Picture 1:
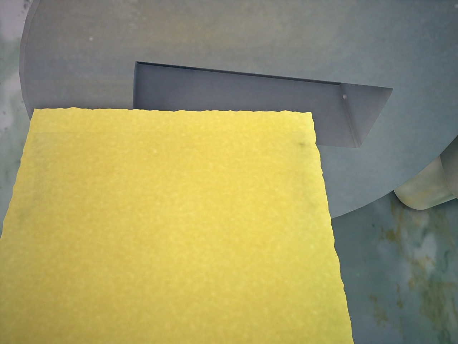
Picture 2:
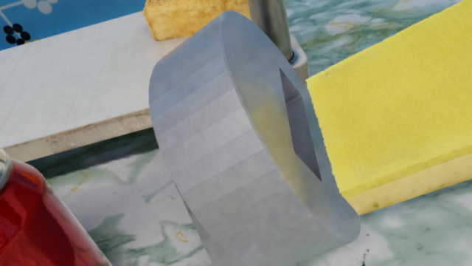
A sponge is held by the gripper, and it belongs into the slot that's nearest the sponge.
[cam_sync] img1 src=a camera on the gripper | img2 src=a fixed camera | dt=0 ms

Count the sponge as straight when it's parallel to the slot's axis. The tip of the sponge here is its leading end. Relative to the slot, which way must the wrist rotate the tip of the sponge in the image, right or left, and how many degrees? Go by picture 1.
Left, 2 degrees
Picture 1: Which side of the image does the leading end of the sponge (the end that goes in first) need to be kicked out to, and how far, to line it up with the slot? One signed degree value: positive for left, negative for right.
2°
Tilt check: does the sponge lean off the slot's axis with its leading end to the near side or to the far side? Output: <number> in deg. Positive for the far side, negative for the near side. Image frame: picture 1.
-5
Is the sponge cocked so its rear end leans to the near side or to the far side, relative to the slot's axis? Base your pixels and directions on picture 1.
Far side
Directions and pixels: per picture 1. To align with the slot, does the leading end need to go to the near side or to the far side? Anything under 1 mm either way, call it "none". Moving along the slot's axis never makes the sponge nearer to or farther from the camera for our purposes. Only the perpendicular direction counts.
Far side
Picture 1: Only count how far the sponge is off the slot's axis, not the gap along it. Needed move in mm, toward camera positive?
-3.0 mm
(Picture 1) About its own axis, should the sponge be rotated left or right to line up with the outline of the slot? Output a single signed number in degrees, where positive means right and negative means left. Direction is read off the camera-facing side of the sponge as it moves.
7
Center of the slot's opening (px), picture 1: [259, 109]
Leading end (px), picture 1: [176, 135]
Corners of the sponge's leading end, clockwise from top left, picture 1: [34, 105], [312, 110], [296, 161], [52, 159]
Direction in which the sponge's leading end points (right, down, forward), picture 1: [-0.04, -0.82, 0.57]
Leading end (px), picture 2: [327, 141]
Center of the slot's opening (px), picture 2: [298, 118]
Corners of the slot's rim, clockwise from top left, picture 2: [278, 66], [301, 95], [322, 183], [293, 151]
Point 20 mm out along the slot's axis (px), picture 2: [334, 98]
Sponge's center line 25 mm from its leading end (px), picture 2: [382, 119]
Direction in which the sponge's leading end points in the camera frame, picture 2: [-0.85, 0.40, 0.34]
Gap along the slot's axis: 10.5 mm
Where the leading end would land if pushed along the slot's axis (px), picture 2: [307, 152]
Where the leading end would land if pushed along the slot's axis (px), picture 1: [176, 107]
